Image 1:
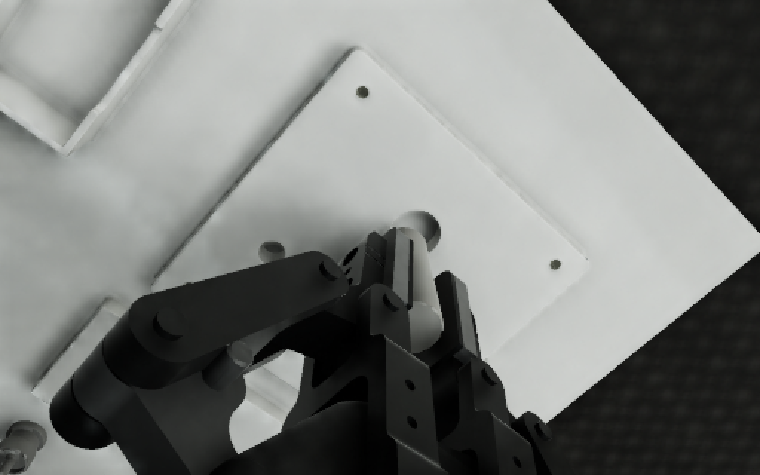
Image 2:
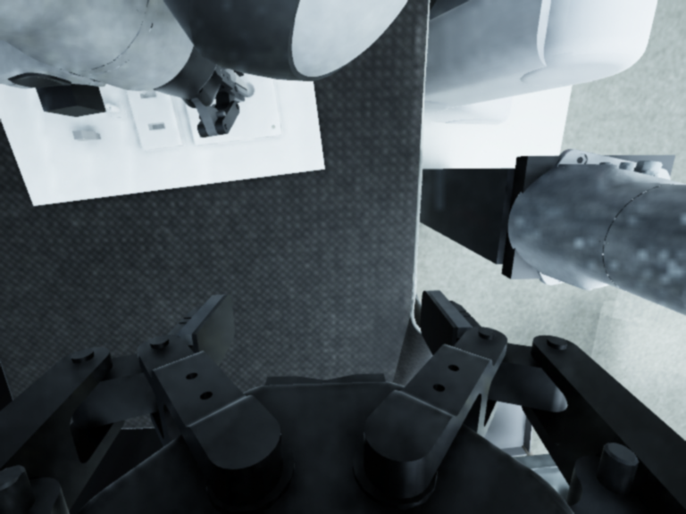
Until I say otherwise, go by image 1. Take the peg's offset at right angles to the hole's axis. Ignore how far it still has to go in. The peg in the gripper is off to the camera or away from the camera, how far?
Away from the camera, 3 mm.
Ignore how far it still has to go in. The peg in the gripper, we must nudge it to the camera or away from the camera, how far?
To the camera, 3 mm.
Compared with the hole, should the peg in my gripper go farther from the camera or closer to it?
It should go closer to the camera.
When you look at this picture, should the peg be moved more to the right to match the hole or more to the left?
right
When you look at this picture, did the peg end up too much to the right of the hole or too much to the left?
left
